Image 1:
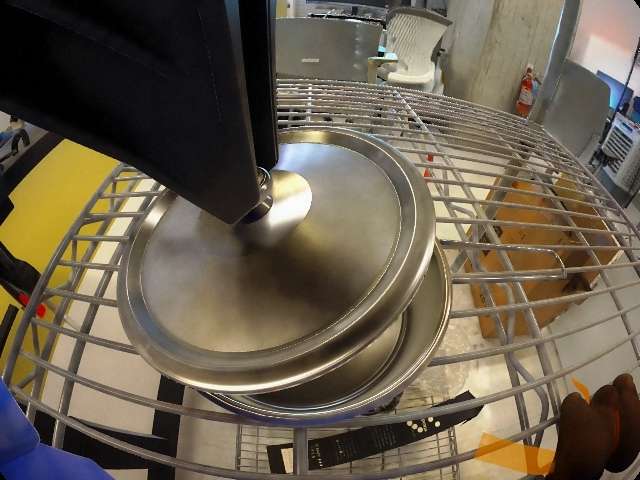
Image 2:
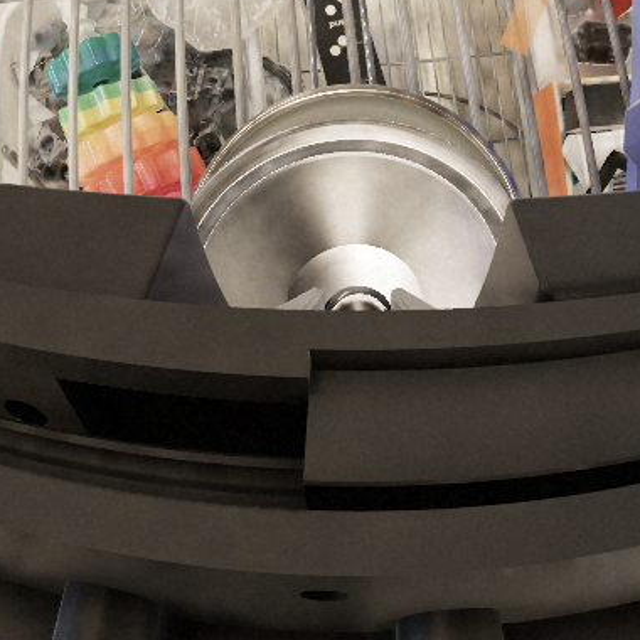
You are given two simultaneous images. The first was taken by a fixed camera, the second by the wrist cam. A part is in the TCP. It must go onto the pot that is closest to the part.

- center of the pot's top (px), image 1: (299, 252)

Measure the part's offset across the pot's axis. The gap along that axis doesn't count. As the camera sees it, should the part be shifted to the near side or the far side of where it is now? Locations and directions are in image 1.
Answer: the near side

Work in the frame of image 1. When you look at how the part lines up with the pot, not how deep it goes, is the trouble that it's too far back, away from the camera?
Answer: Yes
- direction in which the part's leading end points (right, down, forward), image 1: [0.18, 0.64, 0.75]

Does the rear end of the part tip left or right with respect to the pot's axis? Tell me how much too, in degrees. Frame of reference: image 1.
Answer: left, 13 deg
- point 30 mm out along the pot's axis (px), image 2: (369, 256)
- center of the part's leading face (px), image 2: (352, 305)
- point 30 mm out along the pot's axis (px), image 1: (298, 169)
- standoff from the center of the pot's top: 9.9 mm
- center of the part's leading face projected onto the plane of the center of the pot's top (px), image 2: (350, 301)
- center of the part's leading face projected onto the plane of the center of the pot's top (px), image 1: (259, 240)
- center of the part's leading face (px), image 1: (255, 218)
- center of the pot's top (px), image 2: (360, 254)

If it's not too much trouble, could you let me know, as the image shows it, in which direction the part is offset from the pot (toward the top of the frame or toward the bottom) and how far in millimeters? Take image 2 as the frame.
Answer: Toward the bottom of the frame, 13.3 mm
